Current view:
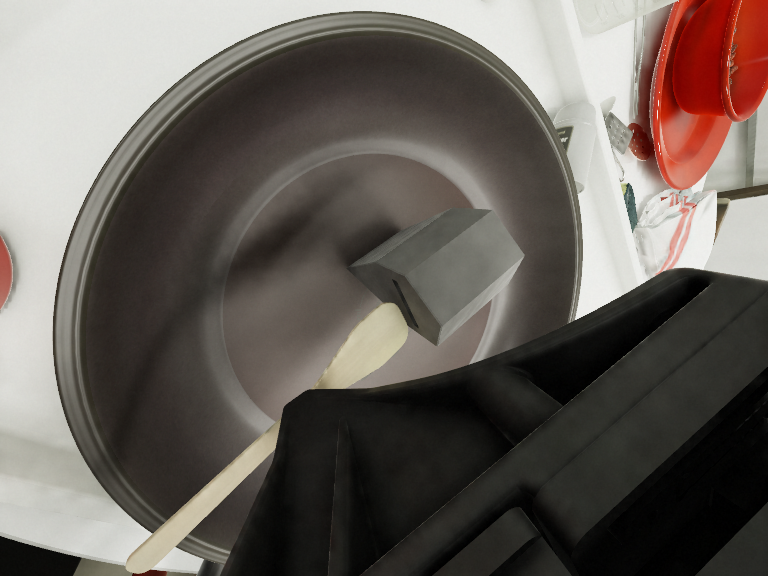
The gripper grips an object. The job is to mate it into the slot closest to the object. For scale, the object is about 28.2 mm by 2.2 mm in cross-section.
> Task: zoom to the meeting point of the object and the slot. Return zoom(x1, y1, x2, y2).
zoom(230, 280, 460, 510)
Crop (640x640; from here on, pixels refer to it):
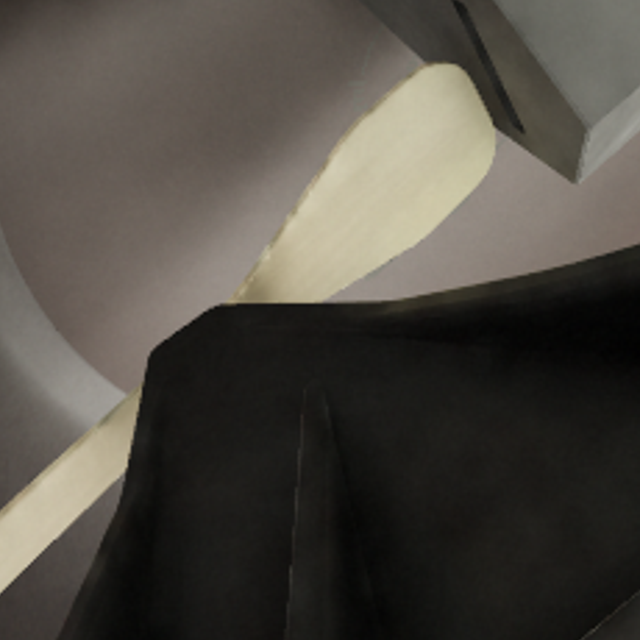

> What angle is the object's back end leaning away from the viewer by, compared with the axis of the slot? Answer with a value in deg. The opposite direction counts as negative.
-6.1

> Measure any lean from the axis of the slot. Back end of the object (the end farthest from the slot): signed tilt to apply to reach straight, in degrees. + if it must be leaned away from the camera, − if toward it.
6.1°

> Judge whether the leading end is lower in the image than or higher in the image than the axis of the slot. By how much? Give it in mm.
3 mm lower

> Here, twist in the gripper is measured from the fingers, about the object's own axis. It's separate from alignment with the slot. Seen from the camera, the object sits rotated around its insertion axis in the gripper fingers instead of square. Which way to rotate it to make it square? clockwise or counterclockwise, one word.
counterclockwise

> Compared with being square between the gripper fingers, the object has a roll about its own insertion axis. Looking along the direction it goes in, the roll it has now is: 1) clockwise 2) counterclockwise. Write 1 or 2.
1

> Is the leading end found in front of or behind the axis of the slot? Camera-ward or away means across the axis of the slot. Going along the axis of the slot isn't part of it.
Behind

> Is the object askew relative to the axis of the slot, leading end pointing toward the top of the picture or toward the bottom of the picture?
Up

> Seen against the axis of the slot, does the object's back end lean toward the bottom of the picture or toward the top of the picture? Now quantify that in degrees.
4.3° down
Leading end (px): (479, 99)
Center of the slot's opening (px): (490, 69)
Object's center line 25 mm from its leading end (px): (378, 194)
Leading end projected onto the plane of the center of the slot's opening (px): (488, 92)
